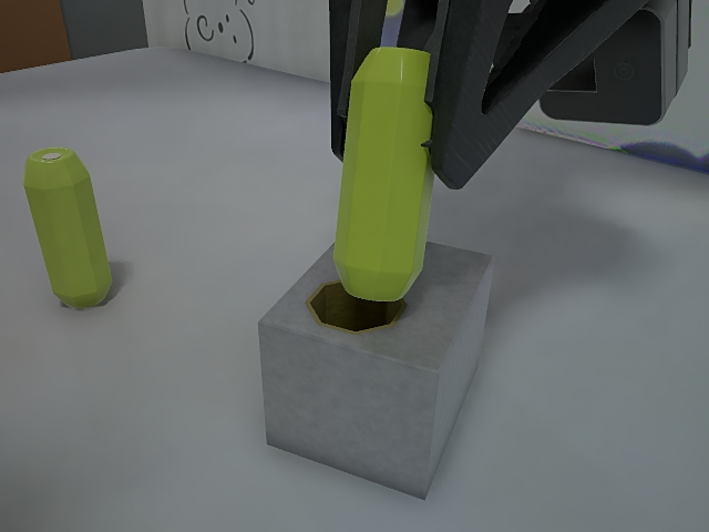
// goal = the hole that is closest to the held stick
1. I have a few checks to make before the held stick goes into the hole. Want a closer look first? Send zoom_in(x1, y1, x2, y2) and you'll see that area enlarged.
zoom_in(210, 0, 650, 440)
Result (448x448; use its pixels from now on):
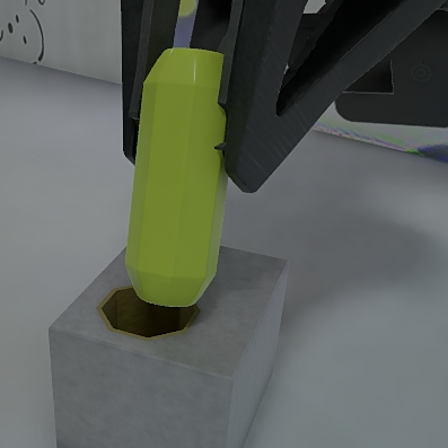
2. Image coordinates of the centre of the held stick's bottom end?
(166, 299)
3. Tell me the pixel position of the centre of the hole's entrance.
(148, 309)
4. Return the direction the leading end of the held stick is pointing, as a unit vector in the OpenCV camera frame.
[-0.11, 0.98, 0.19]
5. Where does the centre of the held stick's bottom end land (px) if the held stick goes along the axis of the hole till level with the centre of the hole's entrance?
(165, 318)
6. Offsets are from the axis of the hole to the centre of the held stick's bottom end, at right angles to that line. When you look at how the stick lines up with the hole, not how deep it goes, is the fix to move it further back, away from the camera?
Yes
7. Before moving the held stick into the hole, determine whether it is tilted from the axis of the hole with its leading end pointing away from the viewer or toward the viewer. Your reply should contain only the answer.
toward
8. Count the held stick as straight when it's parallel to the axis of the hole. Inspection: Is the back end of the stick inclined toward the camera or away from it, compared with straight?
The back end is inclined 20° away from the camera.
